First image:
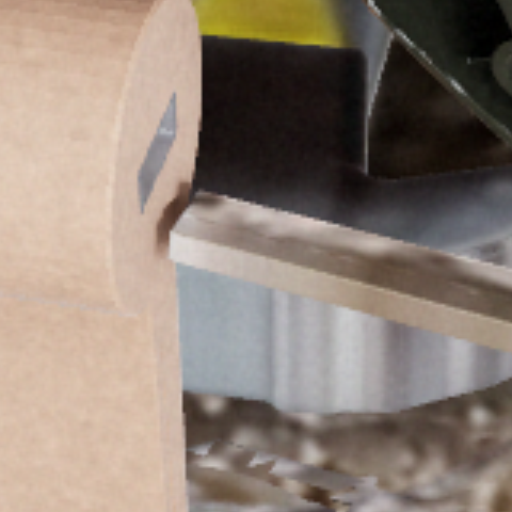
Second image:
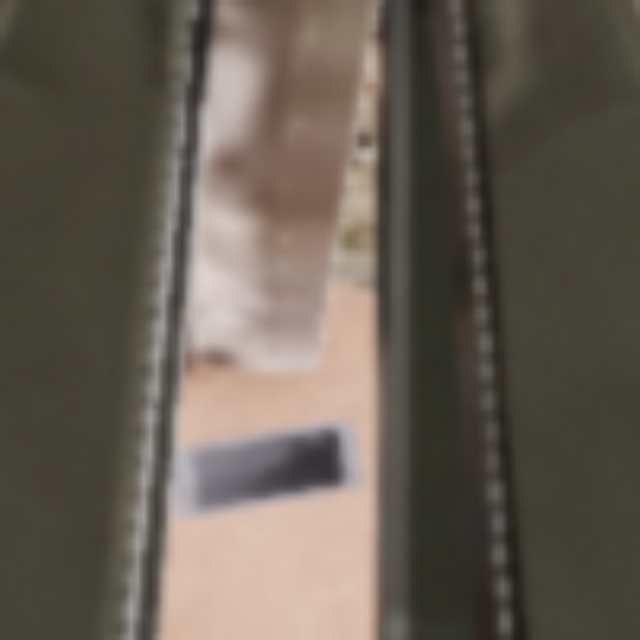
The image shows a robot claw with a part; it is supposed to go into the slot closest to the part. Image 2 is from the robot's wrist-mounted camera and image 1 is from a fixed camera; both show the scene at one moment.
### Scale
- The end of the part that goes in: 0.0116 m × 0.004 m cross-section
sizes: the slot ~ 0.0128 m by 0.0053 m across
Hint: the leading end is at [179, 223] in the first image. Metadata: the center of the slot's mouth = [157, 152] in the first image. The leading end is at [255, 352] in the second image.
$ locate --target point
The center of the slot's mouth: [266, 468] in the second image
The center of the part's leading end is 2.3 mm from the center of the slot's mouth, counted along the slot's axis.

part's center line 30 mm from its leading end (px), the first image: [427, 288]
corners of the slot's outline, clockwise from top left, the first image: [172, 99], [174, 135], [143, 205], [141, 170]
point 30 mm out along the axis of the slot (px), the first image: [415, 189]
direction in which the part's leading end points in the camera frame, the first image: [-0.91, -0.22, 0.34]
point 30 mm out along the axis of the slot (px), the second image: [245, 297]
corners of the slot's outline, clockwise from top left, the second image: [185, 453], [337, 426], [348, 483], [194, 511]
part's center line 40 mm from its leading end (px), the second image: [281, 62]
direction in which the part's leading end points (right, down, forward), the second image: [-0.12, 0.58, 0.81]
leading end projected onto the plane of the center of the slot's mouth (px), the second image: [257, 364]
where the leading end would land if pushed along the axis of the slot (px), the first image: [160, 220]
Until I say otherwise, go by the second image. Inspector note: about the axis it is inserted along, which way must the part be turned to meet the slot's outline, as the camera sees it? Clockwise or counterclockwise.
counterclockwise
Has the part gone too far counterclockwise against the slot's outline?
No
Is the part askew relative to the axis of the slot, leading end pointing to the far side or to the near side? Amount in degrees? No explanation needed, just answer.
near side, 3 degrees
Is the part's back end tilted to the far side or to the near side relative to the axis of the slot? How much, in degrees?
far side, 3 degrees
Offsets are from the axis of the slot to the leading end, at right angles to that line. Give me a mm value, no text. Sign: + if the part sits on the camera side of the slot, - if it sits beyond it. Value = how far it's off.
-9.7
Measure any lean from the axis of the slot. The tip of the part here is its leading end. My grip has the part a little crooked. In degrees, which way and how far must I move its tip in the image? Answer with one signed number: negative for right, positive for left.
-6°
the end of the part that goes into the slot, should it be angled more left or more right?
right
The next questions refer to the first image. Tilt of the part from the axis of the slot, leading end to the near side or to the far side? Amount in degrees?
far side, 3 degrees
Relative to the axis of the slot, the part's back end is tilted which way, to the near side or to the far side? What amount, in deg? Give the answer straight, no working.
near side, 3 degrees
